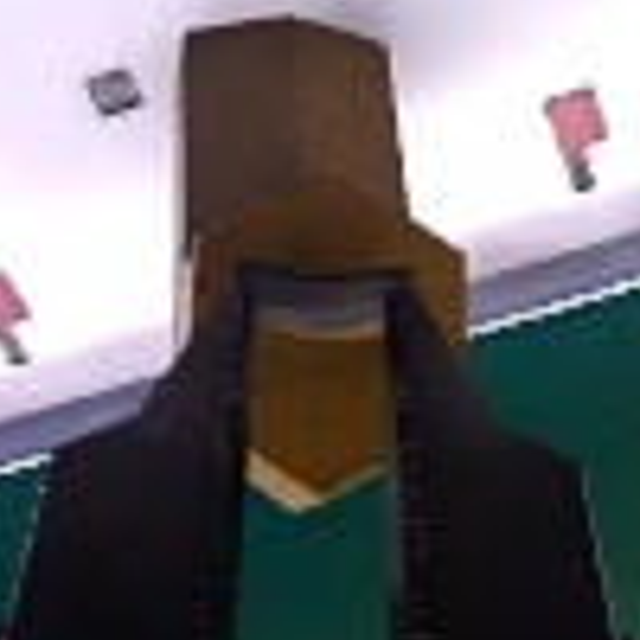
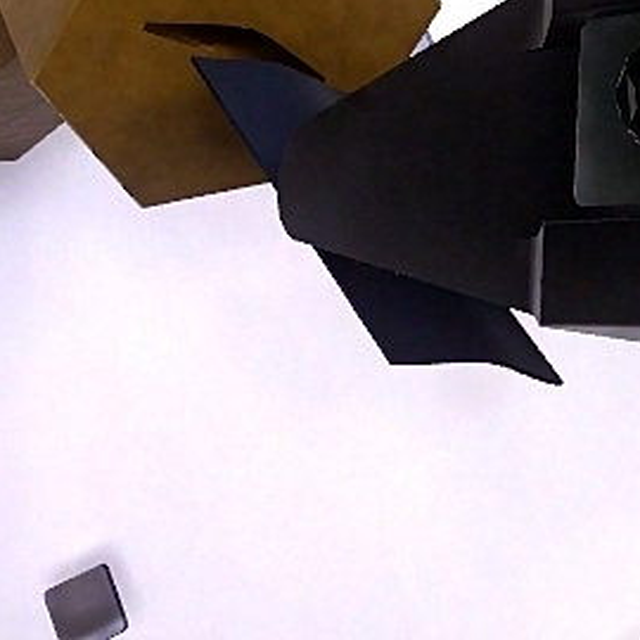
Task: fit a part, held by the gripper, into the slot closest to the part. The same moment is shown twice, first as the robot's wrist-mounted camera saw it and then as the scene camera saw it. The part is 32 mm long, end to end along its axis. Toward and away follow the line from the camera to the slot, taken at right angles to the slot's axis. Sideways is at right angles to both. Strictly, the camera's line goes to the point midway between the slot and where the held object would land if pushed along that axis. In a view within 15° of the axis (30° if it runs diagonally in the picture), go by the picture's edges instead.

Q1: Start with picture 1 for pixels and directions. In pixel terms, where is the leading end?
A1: (318, 325)
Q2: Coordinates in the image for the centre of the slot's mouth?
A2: (329, 327)
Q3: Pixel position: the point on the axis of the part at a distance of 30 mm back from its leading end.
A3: (324, 275)
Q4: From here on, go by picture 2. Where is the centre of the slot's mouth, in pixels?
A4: (243, 44)
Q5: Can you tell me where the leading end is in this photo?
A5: (274, 70)
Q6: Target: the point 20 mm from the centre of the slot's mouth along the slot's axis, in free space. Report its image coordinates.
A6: (337, 207)
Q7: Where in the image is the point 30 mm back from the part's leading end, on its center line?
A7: (472, 351)
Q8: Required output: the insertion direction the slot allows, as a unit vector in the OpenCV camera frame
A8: [-0.28, -0.51, 0.81]
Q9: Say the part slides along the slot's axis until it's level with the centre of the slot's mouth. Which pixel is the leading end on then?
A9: (260, 46)
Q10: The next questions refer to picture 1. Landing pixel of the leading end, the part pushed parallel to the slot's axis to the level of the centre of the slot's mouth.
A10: (315, 329)
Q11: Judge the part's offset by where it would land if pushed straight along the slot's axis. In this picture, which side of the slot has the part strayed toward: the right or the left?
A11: It has strayed toward the left.
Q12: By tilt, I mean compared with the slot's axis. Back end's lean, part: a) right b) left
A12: b
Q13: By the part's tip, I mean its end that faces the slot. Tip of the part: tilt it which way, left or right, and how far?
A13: 5.9° to the left
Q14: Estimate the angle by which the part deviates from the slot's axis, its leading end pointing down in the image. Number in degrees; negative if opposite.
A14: 0.4
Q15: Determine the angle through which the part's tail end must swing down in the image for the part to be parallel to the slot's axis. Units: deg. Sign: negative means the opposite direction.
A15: 0.4
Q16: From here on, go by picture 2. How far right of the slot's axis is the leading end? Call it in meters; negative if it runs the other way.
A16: 0.0011
